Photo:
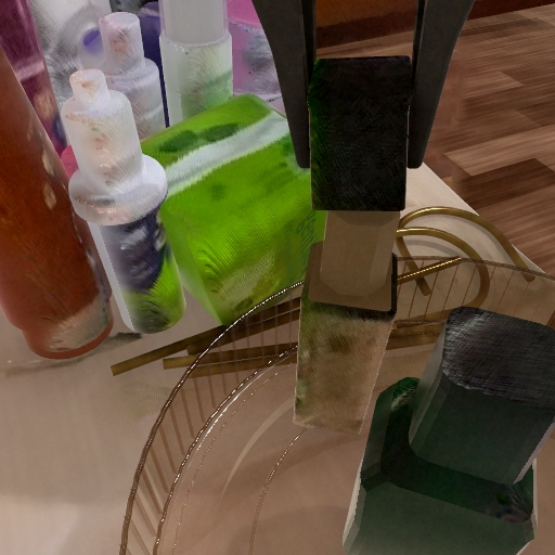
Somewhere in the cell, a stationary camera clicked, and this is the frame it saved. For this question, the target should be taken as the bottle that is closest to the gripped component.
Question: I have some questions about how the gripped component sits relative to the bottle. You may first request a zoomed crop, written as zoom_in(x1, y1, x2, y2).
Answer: zoom_in(240, 70, 470, 300)
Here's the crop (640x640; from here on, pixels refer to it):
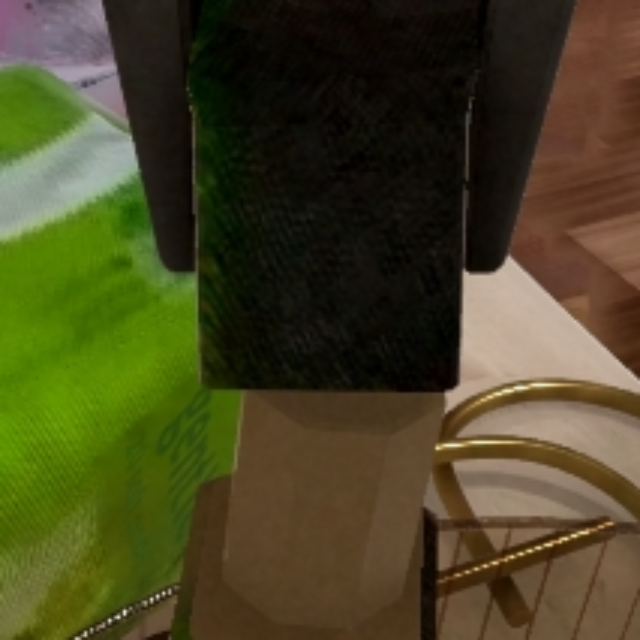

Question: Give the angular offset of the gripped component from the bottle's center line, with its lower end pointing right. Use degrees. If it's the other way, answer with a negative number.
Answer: 7

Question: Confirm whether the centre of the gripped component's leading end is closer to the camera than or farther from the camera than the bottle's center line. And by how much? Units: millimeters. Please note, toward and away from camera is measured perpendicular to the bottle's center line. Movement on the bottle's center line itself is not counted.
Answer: farther, 6.7 mm

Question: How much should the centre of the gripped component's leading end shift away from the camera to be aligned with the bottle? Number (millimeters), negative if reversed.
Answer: -6.7

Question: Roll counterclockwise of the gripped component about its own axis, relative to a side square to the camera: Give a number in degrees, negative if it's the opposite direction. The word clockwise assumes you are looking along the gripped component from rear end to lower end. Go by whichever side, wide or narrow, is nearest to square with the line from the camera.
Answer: -2

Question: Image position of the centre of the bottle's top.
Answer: [344, 370]

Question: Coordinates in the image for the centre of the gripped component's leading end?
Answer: [332, 306]

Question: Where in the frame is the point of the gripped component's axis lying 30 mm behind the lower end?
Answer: [334, 51]

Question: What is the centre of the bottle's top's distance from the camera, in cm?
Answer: 17.0 cm

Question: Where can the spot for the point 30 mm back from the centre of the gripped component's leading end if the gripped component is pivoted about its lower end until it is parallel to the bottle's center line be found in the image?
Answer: [373, 50]

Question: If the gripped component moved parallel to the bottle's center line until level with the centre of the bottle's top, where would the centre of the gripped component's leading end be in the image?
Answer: [328, 333]

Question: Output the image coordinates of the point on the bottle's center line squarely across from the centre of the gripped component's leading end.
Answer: [349, 343]
